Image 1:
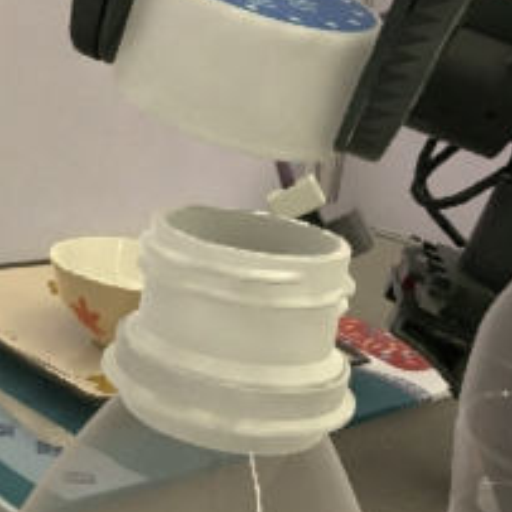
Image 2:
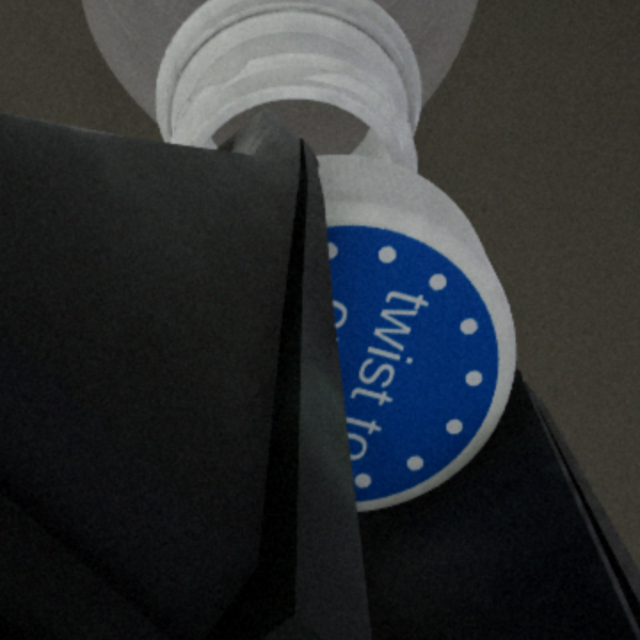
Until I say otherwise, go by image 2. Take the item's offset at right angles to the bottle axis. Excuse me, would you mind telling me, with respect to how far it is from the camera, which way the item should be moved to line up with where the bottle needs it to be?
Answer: Nearer the camera
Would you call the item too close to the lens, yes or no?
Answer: No
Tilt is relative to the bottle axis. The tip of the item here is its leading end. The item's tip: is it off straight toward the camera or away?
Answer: Away, by 15.8°.
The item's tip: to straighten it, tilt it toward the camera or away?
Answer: Toward, by 15.8°.
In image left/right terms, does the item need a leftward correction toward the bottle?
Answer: Yes
